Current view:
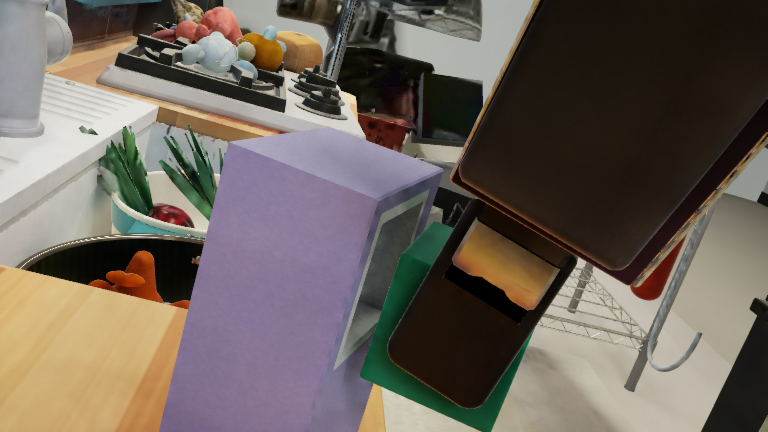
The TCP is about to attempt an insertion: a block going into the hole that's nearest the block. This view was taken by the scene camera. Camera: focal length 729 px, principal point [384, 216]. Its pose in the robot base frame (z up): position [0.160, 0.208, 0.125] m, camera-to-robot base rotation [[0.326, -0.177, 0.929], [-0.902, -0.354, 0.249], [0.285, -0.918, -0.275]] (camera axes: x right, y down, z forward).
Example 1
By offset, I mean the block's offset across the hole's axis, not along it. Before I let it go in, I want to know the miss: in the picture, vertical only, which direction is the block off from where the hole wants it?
Down
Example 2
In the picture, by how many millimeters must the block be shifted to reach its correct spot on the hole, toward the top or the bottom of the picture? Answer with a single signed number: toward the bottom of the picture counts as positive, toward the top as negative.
-3.1 mm
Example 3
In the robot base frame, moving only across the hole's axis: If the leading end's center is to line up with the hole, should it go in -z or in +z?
+z
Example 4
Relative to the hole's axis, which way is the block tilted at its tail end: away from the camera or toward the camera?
Away
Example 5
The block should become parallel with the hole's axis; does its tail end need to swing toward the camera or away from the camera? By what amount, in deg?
Toward, 4°
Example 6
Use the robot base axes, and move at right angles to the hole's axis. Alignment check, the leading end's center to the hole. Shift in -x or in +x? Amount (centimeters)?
+x, 0.01 cm
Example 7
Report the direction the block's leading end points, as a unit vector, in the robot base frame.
[-0.06, 1.00, 0.02]
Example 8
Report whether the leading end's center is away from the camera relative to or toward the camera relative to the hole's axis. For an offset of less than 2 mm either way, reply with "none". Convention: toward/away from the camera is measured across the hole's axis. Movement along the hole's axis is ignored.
none
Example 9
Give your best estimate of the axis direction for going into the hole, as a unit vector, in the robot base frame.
[0.00, 1.00, 0.00]
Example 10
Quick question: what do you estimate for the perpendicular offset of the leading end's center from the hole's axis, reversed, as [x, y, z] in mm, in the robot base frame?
[0.1, 0.0, 3.3]
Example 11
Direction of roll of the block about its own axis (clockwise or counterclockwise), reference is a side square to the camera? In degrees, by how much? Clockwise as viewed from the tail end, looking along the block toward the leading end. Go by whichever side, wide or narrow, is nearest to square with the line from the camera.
Counterclockwise, 24°
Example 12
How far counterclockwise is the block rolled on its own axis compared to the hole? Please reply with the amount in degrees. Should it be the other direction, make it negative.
2
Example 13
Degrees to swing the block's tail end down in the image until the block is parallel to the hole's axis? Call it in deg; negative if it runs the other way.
0
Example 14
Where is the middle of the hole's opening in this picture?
[384, 273]
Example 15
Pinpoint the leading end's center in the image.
[397, 294]
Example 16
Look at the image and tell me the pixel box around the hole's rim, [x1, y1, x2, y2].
[341, 200, 423, 355]
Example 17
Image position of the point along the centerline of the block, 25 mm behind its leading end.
[504, 339]
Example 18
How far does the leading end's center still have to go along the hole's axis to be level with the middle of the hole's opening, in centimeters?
0.42 cm
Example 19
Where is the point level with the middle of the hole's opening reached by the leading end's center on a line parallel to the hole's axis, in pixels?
[380, 286]
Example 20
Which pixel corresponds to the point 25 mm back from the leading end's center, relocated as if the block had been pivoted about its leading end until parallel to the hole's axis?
[504, 338]
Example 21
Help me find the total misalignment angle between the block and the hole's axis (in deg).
4°
